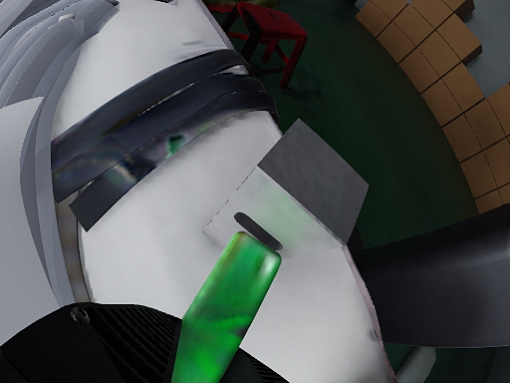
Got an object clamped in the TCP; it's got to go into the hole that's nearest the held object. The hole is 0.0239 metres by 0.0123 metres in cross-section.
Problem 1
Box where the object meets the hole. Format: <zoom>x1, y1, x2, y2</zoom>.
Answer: <zoom>100, 123, 360, 383</zoom>
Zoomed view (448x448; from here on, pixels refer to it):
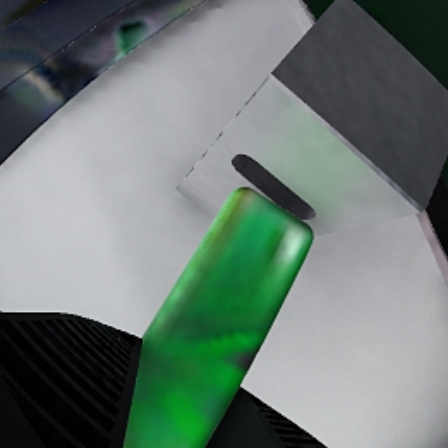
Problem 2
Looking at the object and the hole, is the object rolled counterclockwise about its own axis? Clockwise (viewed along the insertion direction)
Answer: Yes
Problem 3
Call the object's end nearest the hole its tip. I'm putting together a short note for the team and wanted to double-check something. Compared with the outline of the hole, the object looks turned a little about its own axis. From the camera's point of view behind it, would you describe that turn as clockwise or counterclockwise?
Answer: Counterclockwise
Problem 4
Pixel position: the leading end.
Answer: (276, 208)
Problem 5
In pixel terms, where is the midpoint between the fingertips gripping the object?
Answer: (158, 410)
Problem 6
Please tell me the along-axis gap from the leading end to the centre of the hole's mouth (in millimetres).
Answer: 2.2 mm
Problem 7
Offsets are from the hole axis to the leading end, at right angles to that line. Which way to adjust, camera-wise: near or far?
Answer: Near.
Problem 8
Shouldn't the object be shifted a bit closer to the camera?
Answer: Yes
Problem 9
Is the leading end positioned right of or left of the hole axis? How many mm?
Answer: Right, 3.4 mm
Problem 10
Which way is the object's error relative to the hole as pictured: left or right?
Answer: Right
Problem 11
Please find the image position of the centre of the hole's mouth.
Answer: (273, 188)
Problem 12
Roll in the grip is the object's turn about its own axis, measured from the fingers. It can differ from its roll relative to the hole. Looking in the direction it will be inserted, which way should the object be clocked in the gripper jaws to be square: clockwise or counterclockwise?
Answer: Clockwise
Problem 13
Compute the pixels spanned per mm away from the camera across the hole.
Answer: 1.6
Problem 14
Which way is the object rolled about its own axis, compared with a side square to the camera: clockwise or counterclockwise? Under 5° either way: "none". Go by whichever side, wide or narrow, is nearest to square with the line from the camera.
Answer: Clockwise
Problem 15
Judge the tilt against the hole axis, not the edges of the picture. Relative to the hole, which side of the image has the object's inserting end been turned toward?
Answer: Left
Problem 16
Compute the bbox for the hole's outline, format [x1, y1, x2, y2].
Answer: [231, 153, 316, 220]
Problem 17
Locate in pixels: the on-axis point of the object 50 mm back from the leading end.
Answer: (168, 391)
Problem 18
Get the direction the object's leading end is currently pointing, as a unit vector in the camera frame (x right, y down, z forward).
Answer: [0.45, -0.69, 0.56]
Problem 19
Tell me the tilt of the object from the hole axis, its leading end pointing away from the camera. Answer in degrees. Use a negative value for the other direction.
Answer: 3
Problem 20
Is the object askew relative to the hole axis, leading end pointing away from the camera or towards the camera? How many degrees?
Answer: Away, 3°
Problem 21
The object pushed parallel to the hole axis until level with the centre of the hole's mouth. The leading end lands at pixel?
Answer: (280, 202)
